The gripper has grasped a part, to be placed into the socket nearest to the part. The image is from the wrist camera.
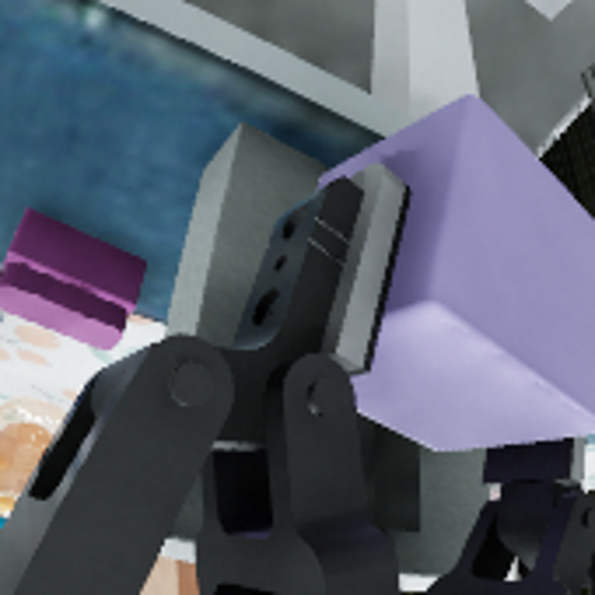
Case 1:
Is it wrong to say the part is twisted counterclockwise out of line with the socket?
Yes
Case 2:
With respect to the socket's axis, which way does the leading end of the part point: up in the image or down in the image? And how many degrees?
up, 12°
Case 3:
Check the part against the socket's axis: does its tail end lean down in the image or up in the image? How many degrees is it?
down, 12°
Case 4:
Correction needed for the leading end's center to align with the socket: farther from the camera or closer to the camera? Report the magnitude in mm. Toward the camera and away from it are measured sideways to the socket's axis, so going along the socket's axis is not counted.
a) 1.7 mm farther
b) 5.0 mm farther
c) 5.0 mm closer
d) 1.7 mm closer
b
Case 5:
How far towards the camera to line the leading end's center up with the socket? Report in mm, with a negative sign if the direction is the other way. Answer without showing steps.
-5.0
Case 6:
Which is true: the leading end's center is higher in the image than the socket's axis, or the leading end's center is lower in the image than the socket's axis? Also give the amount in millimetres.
higher, 20.4 mm
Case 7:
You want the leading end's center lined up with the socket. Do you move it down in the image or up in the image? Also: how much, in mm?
down, 20.4 mm
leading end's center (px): [378, 320]
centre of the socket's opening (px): [341, 433]
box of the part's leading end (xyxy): [255, 178, 465, 453]
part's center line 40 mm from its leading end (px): [523, 275]
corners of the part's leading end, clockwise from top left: [317, 178], [465, 291], [437, 453], [255, 360]
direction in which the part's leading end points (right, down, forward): [-0.72, 0.25, 0.65]
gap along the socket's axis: 37.6 mm
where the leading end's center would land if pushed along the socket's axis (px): [293, 375]
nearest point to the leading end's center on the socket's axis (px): [434, 390]
